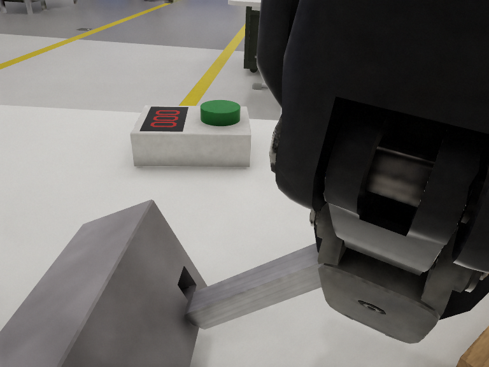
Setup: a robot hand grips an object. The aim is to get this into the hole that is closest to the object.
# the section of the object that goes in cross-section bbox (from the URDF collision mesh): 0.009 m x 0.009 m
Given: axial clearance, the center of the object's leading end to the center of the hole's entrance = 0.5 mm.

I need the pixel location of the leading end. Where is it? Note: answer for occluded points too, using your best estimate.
(189, 314)

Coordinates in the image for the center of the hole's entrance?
(187, 284)

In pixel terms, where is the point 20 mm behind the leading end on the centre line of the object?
(241, 294)

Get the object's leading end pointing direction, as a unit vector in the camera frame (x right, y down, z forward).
[-0.86, 0.41, 0.31]

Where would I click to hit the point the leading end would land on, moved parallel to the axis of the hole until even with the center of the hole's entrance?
(188, 314)

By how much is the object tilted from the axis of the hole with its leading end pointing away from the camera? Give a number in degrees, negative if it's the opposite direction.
3.5

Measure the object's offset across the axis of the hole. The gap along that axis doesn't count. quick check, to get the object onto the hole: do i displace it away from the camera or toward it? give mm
away from the camera, 4 mm

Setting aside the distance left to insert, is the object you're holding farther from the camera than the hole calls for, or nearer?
Nearer

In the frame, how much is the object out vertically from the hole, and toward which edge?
9 mm, toward the bottom edge

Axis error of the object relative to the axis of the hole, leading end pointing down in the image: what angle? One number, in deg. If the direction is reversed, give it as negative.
5.6

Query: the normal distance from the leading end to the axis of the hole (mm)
10
